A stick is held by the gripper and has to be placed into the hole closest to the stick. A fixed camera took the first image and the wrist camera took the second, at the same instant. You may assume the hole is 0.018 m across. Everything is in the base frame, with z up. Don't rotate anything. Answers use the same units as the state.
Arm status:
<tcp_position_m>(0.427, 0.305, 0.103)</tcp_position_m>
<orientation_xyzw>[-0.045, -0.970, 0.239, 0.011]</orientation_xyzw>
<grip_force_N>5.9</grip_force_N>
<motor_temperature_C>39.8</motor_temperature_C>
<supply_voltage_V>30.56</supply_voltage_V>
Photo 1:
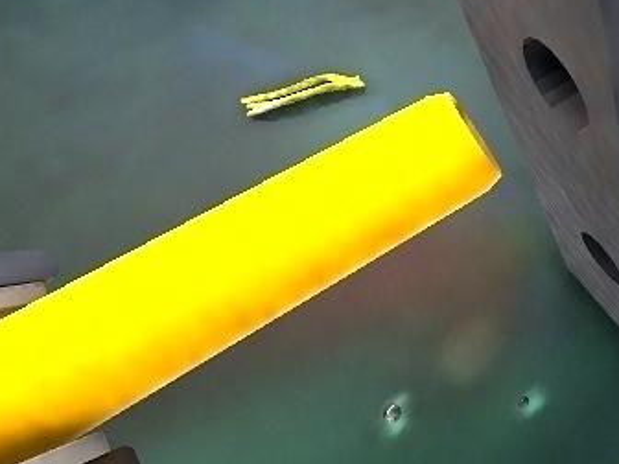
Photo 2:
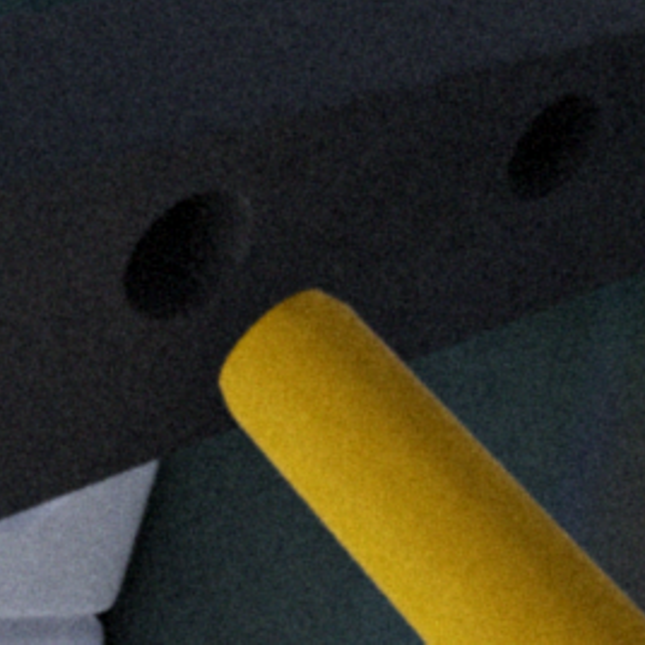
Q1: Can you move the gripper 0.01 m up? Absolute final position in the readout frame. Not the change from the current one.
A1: (0.427, 0.305, 0.113)
